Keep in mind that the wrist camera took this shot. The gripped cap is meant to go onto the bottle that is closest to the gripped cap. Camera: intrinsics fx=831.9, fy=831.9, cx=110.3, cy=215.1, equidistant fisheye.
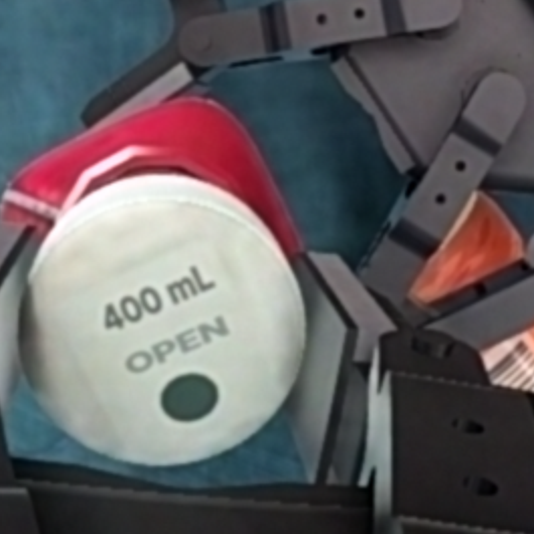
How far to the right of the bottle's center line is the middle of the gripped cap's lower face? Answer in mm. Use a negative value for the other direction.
0.5
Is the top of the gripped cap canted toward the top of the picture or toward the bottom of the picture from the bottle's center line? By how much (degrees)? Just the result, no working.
down, 16°
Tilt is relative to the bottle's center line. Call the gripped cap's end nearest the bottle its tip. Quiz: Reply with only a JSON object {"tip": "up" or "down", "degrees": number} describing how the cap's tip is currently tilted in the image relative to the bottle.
{"tip": "up", "degrees": 16}
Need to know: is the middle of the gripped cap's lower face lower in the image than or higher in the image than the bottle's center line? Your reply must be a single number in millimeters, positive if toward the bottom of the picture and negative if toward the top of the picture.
8.4
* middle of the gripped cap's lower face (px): (159, 301)
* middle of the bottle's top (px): (156, 248)
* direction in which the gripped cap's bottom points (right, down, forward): [0.05, -0.22, 0.97]
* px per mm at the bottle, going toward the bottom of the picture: 6.0
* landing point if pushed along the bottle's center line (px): (159, 299)
